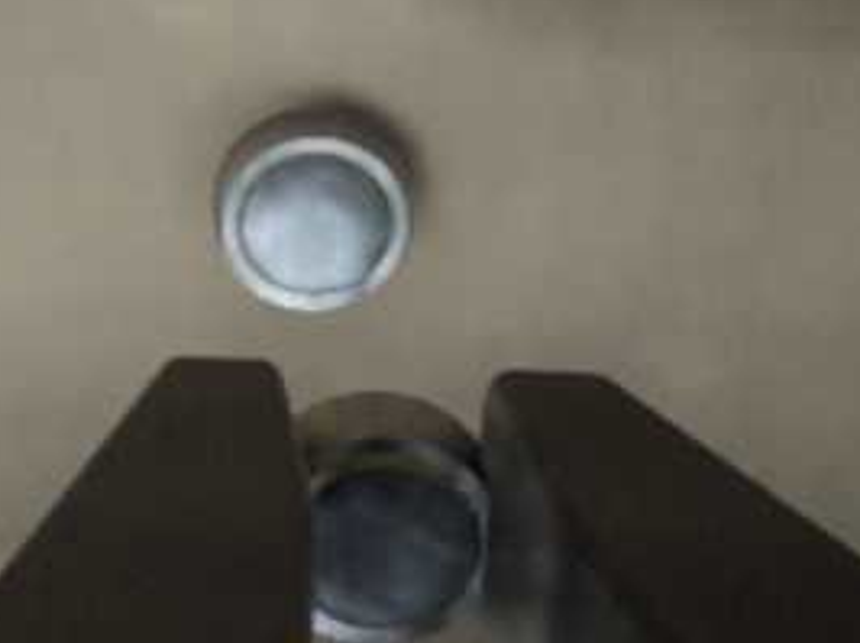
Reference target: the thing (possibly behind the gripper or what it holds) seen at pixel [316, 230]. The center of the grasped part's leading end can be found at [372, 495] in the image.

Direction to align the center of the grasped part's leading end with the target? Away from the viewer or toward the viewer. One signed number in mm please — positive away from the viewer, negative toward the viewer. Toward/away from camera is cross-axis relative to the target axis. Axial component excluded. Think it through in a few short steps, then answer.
Leading end at [372, 495], target at [316, 230]
Gap along the axis ≈ 24.8 mm
Pushed straight on, it lands at [305, 193]
Its miss has a component of 39.0 px toward the viewer
Scale that way ≈ 20.89 px/mm
Offset = 39.0 / 20.89 = 1.9 mm
Answer: 1.9
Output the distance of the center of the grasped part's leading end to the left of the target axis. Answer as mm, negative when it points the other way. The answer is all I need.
0.1
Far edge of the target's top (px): [335, 318]
